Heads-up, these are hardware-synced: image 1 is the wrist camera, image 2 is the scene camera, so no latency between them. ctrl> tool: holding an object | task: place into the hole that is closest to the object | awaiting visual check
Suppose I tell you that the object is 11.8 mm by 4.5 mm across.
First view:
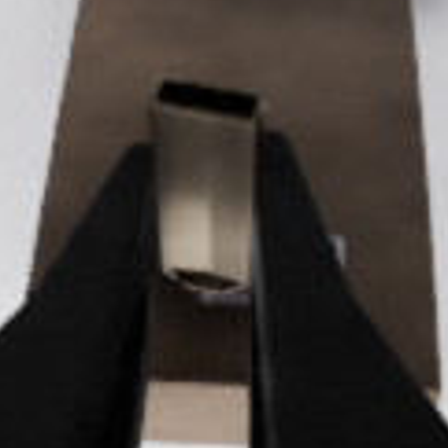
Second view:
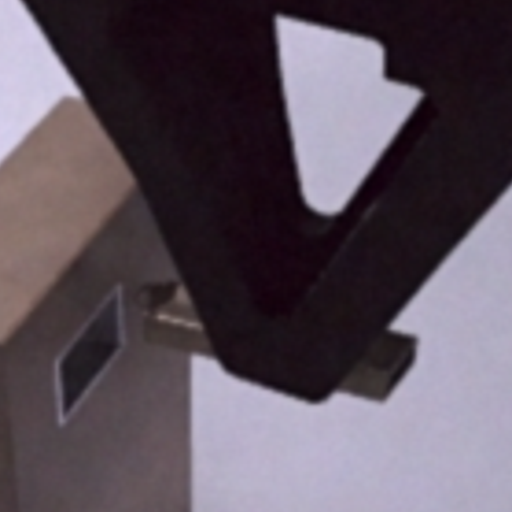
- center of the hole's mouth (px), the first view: x=271, y=269
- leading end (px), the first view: x=208, y=278
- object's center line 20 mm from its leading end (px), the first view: x=207, y=193
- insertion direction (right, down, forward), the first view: [0.02, 0.61, 0.79]
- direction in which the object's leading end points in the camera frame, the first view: [0.02, 0.60, 0.80]
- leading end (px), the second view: x=136, y=303
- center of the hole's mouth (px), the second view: x=90, y=354
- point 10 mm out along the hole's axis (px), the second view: x=157, y=372
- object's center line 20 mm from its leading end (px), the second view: x=272, y=338
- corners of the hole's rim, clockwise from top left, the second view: x=118, y=287, x=120, y=347, x=62, y=421, x=58, y=361
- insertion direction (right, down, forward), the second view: [-0.84, -0.27, 0.48]
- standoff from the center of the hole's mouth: 3.0 mm
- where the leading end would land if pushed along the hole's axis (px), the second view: x=116, y=298
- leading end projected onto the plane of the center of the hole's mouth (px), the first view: x=209, y=290
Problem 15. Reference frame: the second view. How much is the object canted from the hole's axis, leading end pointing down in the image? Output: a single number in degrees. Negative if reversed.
0
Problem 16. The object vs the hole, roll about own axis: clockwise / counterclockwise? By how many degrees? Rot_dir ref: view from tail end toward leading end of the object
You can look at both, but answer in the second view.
10 deg clockwise
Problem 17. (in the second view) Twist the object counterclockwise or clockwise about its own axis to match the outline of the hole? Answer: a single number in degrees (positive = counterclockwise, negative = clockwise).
10
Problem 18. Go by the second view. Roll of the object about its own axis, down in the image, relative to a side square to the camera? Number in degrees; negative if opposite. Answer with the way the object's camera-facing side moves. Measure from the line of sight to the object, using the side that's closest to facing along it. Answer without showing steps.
30
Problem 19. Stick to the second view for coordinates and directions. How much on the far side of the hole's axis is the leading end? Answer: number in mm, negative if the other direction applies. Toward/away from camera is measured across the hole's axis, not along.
3.9
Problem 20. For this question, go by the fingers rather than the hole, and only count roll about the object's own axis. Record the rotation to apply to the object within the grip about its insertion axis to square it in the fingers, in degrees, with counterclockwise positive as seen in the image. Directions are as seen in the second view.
+11°
